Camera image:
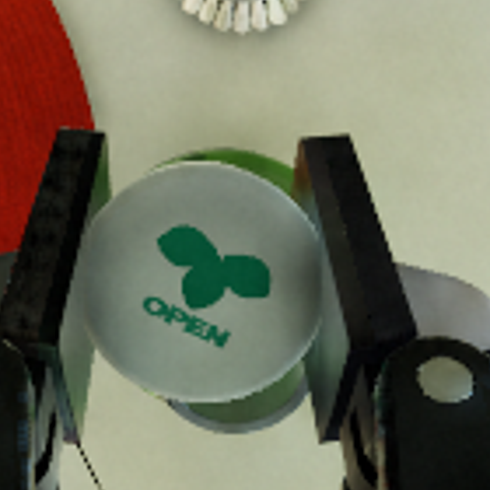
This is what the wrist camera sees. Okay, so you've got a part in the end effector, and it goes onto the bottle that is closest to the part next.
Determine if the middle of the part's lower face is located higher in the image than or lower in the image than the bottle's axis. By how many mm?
Higher, 17.1 mm
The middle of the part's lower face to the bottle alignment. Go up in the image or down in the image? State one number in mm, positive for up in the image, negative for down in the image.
-17.1
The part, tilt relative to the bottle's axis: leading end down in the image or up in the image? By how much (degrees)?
0 deg
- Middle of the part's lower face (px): (199, 264)
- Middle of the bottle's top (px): (236, 363)
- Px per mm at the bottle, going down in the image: 5.9
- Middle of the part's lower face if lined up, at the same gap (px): (238, 377)
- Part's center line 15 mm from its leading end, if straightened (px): (199, 286)
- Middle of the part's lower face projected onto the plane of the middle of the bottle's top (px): (200, 257)
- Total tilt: 1 deg
